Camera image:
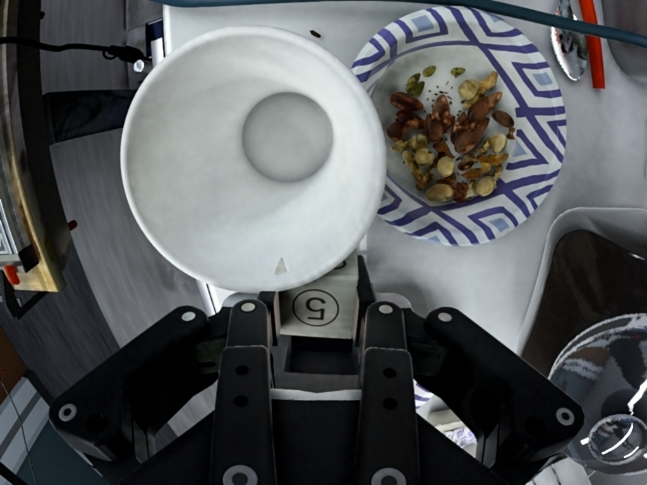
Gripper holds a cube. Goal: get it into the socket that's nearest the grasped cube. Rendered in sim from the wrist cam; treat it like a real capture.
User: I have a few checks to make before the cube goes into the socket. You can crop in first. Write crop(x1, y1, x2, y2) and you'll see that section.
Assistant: crop(240, 240, 400, 400)
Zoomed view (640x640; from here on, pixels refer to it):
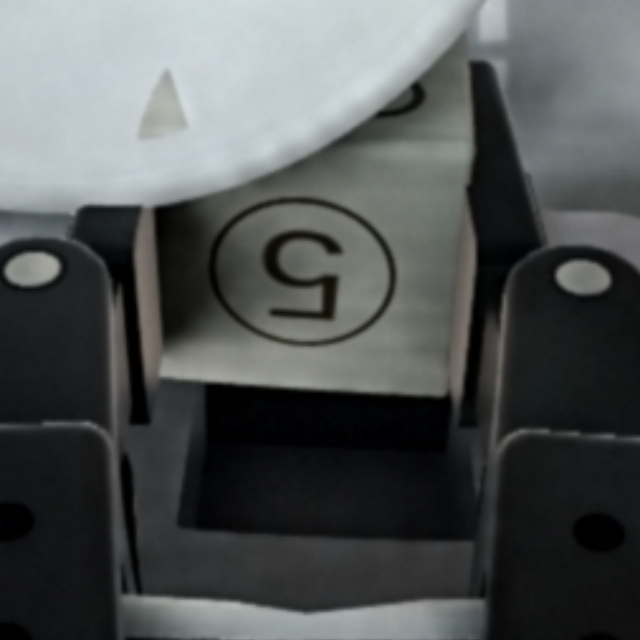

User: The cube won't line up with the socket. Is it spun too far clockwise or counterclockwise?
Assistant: It's spun 3° too far clockwise.

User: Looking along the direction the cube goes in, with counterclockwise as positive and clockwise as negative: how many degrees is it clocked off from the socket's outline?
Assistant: -3°

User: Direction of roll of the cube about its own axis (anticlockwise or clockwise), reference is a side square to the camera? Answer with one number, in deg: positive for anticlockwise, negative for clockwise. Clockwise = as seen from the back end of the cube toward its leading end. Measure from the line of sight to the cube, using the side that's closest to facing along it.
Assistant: -4

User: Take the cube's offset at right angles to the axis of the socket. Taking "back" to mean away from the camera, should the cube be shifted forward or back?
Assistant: forward
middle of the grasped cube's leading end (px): [311, 300]
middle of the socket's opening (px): [330, 433]
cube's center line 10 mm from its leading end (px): [313, 227]
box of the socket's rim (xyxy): [175, 337, 480, 541]
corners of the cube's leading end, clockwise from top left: [198, 214], [446, 229], [449, 400], [153, 379]
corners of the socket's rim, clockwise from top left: [204, 337], [460, 349], [480, 541], [175, 528]
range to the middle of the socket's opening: 14.3 cm
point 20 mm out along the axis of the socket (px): [339, 297]
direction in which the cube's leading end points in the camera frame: [-0.03, 0.90, 0.43]
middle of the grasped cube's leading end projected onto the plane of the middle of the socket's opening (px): [307, 390]
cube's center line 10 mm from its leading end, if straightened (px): [315, 227]
